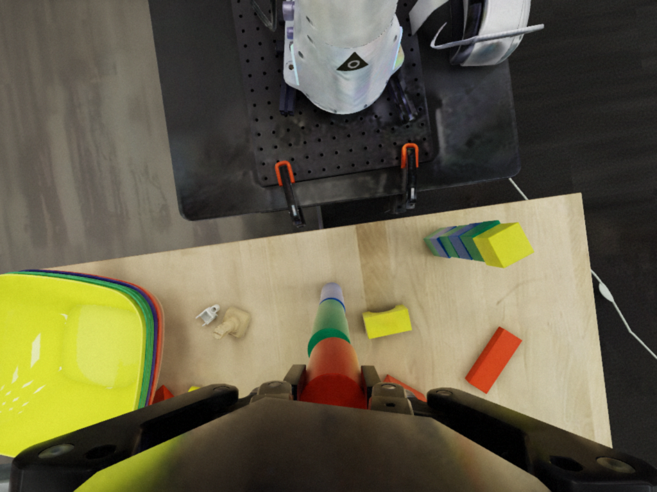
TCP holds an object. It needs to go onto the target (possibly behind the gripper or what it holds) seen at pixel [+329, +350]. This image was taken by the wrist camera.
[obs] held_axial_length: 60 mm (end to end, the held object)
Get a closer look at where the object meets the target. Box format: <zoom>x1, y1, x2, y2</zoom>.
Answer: <zoom>250, 290, 410, 450</zoom>
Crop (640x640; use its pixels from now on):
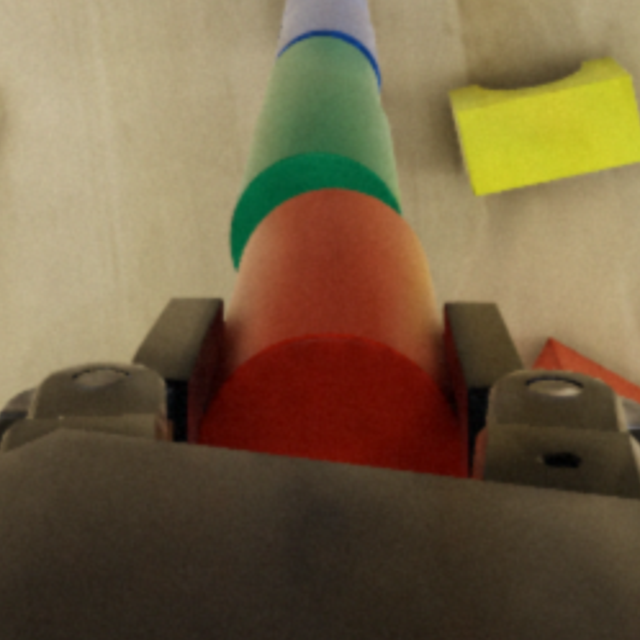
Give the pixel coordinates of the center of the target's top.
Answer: [317, 241]
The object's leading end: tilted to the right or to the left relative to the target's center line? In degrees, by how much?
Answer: 0°
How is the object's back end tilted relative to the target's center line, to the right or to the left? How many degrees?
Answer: 0°
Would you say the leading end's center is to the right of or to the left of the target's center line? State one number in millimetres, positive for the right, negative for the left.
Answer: 2.8
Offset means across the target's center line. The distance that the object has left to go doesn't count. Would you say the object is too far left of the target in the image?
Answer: No
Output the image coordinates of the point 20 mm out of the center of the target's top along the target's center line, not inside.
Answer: [315, 289]
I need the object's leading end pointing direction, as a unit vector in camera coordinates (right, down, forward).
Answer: [0.02, 0.04, 1.00]
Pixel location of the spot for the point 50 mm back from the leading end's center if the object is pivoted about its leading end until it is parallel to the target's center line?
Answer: [333, 463]
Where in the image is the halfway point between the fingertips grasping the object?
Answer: [332, 383]
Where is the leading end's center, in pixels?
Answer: [334, 284]
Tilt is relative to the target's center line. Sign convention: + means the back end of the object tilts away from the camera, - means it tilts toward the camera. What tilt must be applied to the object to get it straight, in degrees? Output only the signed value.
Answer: +4
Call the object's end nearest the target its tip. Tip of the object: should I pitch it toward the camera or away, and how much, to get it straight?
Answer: Toward, 4°
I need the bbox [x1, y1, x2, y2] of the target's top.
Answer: [230, 154, 405, 327]
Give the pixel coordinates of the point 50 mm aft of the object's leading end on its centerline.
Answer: [331, 435]
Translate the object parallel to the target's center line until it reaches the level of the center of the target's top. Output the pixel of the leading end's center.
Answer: [334, 244]
